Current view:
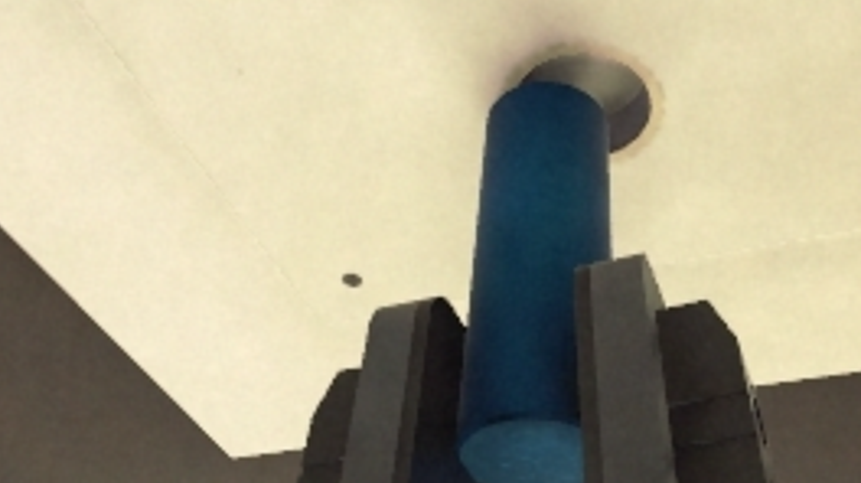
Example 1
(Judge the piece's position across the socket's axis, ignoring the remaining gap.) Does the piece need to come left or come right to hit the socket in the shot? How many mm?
Right, 4.4 mm
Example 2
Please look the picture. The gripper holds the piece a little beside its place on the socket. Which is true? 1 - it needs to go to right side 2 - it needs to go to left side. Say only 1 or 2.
1
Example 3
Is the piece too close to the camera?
No.
